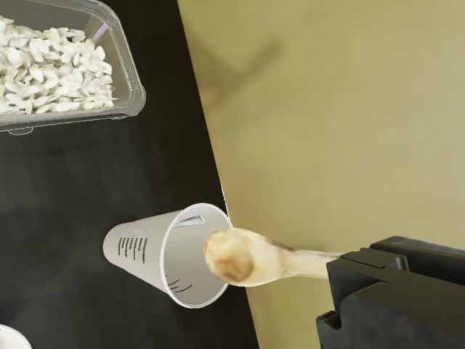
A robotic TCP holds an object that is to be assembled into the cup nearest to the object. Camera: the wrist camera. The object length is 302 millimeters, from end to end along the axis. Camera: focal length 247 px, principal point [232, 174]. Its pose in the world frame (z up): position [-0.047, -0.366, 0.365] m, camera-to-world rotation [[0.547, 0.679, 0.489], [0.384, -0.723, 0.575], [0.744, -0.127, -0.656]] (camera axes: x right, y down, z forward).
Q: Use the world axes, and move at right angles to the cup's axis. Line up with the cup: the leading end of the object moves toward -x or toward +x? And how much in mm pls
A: 6.4 mm +x
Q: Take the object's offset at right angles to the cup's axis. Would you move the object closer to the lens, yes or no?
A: No
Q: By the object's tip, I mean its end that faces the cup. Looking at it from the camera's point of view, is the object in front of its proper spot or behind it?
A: front
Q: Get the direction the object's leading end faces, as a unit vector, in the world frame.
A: [0.14, 0.07, -0.99]
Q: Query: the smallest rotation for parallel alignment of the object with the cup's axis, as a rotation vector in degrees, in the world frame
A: [-4, 8, 0]
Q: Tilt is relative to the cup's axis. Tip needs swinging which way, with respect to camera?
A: Toward the camera.
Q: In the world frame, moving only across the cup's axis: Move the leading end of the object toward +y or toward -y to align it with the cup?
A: +y
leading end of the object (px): [206, 254]
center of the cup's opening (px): [204, 253]
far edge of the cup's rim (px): [235, 257]
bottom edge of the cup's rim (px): [197, 305]
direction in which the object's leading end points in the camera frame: [-0.63, 0.17, 0.76]
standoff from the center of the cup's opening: 11.2 mm
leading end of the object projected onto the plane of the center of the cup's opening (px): [198, 253]
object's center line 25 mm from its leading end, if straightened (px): [226, 257]
